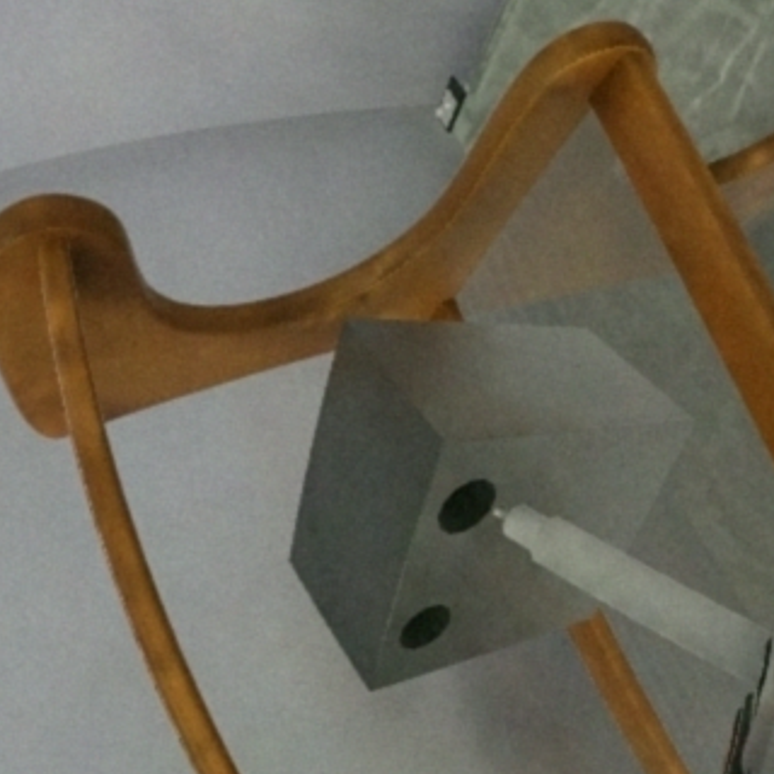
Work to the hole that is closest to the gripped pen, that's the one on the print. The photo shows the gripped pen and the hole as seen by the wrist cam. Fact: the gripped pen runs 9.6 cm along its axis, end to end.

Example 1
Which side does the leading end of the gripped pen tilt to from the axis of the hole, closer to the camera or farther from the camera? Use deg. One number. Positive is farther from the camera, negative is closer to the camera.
2
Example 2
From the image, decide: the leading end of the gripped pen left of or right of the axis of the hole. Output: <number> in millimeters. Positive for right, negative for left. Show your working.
Leading end at (495, 508), hole at (467, 507)
Gap along the axis ≈ 2.0 mm
Pushed straight in, it lands at (490, 502)
Its miss has a component of 20.3 px right
Scale that way ≈ 4.91 px/mm
Offset = 20.3 / 4.91 = 4.1 mm
=> 4.1
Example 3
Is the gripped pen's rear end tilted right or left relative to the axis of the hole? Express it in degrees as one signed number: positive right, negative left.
15
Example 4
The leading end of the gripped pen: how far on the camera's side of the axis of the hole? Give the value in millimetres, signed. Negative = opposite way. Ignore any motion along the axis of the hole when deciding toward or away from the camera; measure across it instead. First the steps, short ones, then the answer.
Leading end at (495, 508), hole at (467, 507)
Gap along the axis ≈ 2.0 mm
Pushed straight in, it lands at (490, 502)
Its miss has a component of 11.6 px farther from the camera
Scale that way ≈ 2.82 px/mm
Offset = 11.6 / 2.82 = 4.1 mm
=> -4.1
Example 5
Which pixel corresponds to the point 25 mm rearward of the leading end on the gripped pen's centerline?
(590, 564)
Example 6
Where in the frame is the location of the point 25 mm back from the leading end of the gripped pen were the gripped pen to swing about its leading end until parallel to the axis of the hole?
(569, 591)
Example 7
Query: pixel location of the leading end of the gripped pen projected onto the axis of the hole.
(472, 513)
